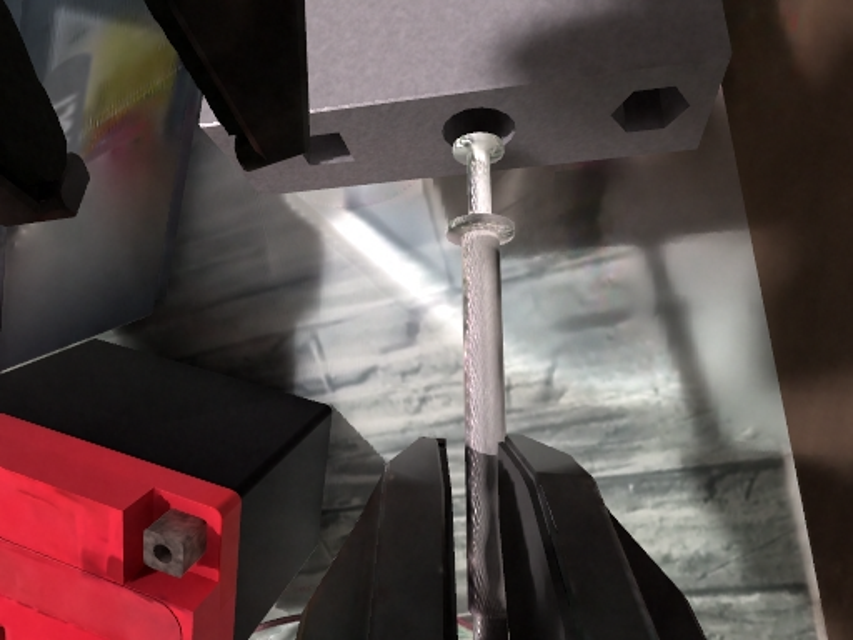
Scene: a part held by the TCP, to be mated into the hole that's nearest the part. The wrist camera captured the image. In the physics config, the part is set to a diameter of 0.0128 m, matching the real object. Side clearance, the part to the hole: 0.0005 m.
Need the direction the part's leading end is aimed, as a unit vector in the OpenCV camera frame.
[0.00, -0.96, 0.26]
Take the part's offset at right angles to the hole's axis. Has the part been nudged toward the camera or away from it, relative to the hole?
Away from it
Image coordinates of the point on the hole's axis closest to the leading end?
(478, 136)
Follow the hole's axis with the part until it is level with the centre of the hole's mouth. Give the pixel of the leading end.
(478, 141)
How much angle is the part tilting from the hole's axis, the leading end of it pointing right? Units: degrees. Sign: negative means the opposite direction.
0
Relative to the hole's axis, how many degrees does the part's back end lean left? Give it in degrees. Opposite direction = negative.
0
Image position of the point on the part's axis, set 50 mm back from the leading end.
(484, 401)
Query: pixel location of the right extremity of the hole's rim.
(515, 129)
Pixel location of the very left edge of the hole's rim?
(441, 133)
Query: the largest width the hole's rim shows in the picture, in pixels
73 px
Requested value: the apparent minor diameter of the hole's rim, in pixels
44 px
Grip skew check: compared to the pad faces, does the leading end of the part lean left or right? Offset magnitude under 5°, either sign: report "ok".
ok
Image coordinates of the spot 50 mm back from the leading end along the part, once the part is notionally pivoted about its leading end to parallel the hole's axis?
(485, 398)
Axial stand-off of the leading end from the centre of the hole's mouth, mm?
1 mm
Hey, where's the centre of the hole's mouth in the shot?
(478, 131)
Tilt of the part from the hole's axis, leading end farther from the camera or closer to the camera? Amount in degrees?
Closer, 4°
